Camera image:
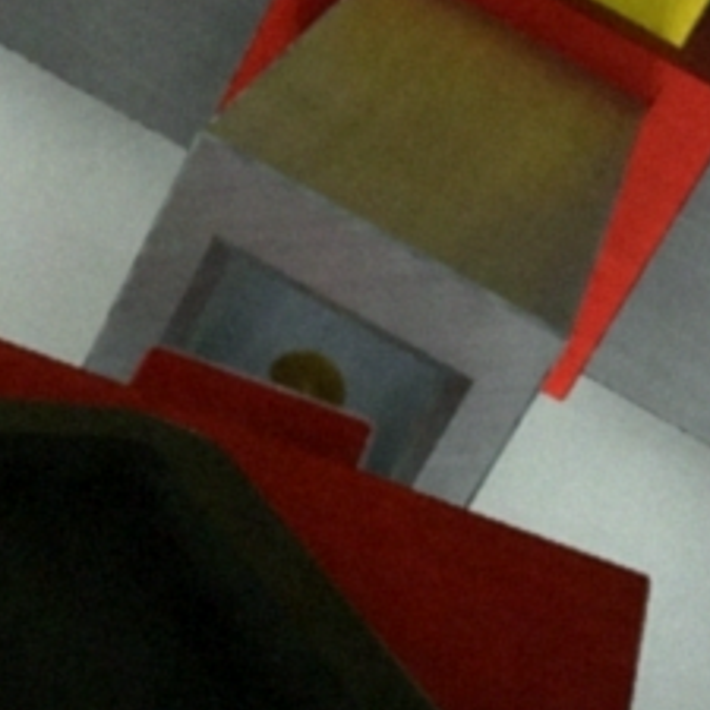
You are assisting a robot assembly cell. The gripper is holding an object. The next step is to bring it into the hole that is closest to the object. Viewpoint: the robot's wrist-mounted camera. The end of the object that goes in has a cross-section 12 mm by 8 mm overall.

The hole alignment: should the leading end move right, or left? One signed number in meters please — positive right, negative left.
0.0015
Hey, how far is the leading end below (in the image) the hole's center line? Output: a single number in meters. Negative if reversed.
0.0009
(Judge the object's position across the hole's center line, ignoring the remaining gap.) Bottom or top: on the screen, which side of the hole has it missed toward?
bottom
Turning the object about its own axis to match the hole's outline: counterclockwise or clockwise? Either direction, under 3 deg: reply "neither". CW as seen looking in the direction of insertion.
Clockwise
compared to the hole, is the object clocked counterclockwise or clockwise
counterclockwise
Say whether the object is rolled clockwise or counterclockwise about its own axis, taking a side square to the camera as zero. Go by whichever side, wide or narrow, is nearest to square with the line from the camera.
Counterclockwise
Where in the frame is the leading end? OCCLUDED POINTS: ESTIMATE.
(264, 415)
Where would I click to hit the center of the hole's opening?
(297, 392)
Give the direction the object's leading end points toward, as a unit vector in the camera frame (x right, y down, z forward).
[0.17, -0.30, 0.94]
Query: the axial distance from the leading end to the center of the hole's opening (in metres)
0.0012 m
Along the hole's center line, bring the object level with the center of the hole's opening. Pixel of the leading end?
(270, 405)
